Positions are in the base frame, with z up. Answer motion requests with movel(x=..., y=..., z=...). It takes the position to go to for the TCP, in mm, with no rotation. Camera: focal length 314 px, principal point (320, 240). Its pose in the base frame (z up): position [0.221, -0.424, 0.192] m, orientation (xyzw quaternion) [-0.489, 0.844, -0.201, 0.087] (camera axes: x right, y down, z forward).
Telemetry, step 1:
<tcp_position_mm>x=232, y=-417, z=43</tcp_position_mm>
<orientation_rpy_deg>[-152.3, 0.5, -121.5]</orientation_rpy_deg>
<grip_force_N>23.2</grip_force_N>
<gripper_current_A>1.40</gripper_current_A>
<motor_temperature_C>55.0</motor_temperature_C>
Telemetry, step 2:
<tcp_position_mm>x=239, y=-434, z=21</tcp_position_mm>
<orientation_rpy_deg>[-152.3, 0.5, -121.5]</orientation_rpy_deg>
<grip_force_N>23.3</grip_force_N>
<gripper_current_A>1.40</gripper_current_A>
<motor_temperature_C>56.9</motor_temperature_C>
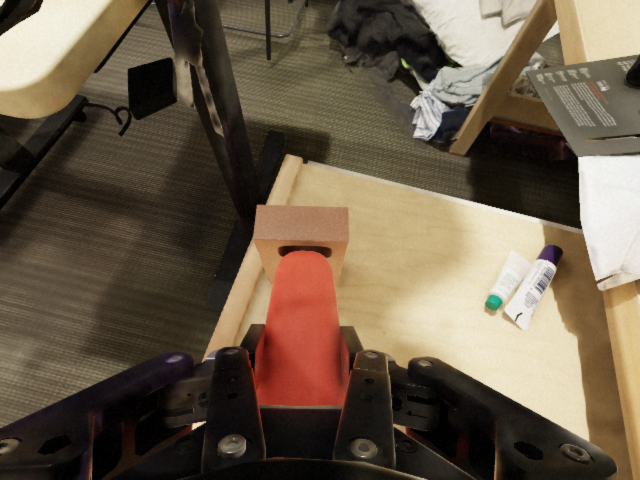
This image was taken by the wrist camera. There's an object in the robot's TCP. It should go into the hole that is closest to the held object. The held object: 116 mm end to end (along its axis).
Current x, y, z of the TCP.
x=239, y=-434, z=21
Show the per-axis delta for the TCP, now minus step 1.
x=7, y=-17, z=-22
